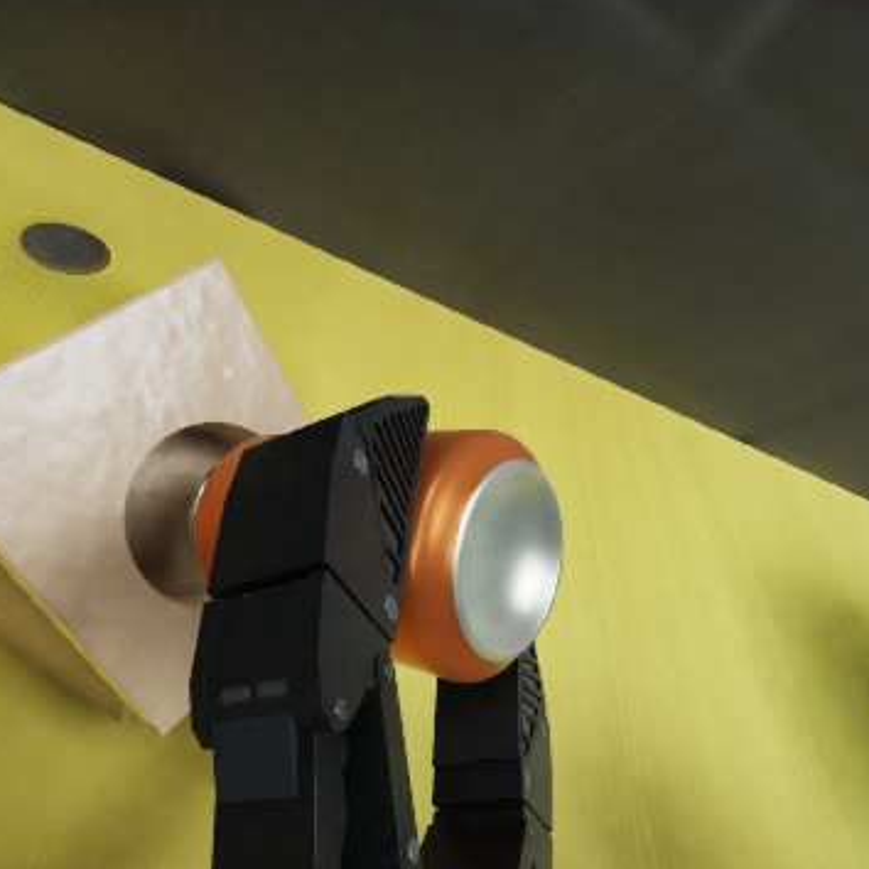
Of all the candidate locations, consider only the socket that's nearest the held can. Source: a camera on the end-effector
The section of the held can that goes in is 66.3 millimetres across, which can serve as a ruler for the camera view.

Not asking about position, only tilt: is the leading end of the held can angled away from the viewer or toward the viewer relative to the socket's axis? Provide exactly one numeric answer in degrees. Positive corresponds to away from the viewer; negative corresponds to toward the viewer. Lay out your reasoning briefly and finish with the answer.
Leading end at [252, 522]
50 mm back along its center line: [341, 536]
If it were straight, that would be at [328, 532]
The difference has a component of 14.4 px away from the viewer
At about 2.52 px/mm, that's 14.4 / 2.52 = 5.7 mm
Its back end leans asin(5.7 / 50) = 7° that way, so its leading end points toward the viewer
Answer: -7

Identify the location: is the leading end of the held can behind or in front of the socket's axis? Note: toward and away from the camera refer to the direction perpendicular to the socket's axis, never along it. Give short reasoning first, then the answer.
Leading end at [252, 522], socket at [221, 516]
Gap along the axis ≈ 3.1 mm
Pushed straight in, it lands at [248, 522]
Its miss has a component of 27.8 px away from the viewer
Scale that way ≈ 2.42 px/mm
Offset = 27.8 / 2.42 = 11.5 mm
Answer: Behind
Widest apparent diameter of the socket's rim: 189 px
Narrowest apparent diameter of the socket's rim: 176 px
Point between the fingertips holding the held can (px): [437, 491]
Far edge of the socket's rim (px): [300, 526]
